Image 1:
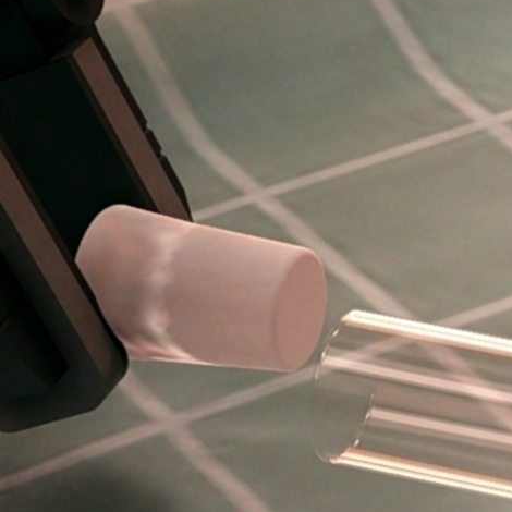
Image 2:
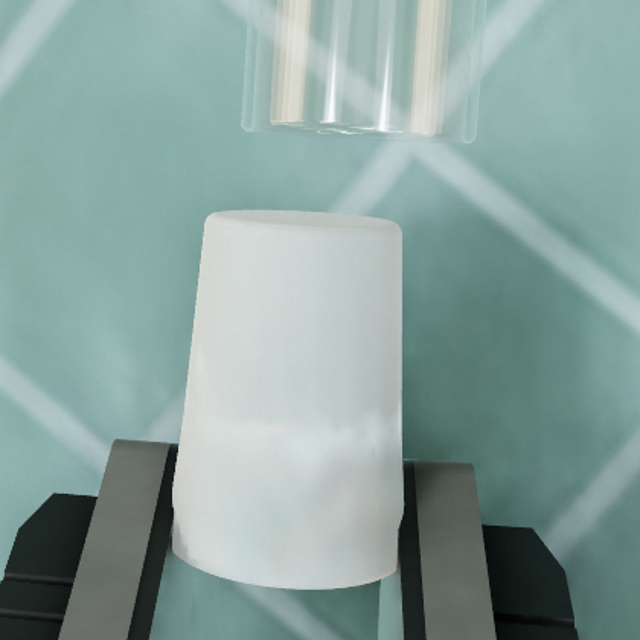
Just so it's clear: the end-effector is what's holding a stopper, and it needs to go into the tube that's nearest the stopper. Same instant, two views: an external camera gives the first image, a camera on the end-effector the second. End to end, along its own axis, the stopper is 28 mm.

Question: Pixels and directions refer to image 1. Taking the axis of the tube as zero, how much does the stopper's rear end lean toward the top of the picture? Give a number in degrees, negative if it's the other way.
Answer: -2
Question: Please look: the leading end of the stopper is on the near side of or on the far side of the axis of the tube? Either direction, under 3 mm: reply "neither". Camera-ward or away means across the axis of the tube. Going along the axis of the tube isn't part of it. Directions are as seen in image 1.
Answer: neither
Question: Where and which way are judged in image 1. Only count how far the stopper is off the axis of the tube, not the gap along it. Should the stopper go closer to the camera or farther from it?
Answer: Farther
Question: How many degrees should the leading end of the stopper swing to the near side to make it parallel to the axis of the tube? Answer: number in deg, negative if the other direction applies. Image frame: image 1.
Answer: -1
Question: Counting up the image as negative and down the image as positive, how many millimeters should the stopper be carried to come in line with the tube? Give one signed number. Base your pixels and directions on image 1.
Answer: +8.2 mm
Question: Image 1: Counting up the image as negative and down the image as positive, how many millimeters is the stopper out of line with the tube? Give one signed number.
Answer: -8.2 mm
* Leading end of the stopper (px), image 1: x=301, y=310
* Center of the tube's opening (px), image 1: x=341, y=385
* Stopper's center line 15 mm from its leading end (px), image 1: x=195, y=294
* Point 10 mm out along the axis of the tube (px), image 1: x=270, y=370
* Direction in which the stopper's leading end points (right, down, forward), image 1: [0.93, 0.14, -0.33]
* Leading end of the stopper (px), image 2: x=303, y=217
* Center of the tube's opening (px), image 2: x=356, y=135
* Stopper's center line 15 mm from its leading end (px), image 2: x=292, y=398
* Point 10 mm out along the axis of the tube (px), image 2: x=348, y=251
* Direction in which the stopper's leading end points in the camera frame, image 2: [0.04, -0.99, -0.13]
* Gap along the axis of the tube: 7.0 mm
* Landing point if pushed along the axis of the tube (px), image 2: x=309, y=131
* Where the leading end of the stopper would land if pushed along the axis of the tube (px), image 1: x=351, y=320
